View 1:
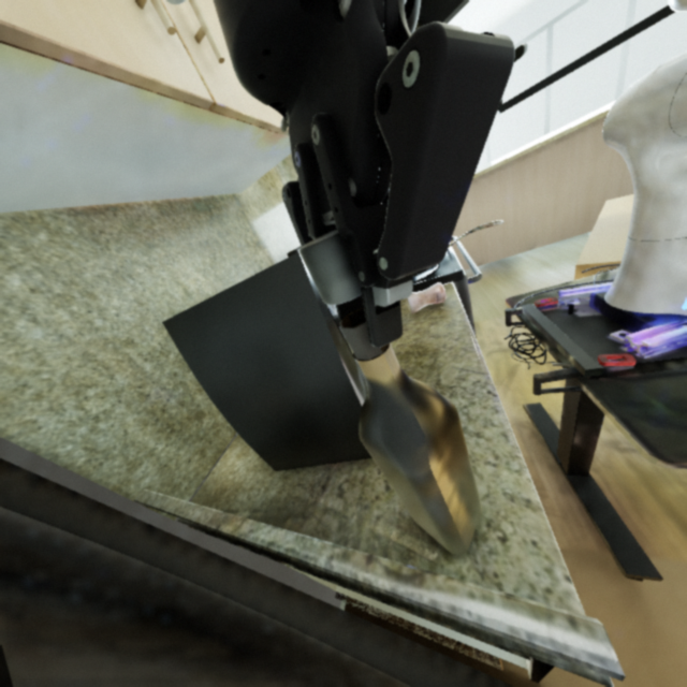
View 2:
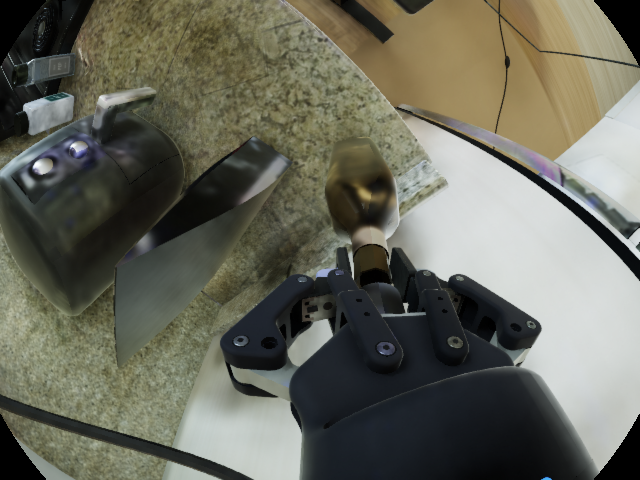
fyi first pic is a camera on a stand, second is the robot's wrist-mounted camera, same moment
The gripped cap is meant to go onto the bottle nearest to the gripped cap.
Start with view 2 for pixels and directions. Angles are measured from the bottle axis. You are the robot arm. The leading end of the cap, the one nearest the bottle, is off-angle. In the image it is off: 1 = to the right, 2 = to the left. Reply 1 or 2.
2
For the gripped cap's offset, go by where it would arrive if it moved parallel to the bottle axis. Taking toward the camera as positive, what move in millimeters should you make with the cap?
-2 mm
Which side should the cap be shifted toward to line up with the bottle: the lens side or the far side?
the far side
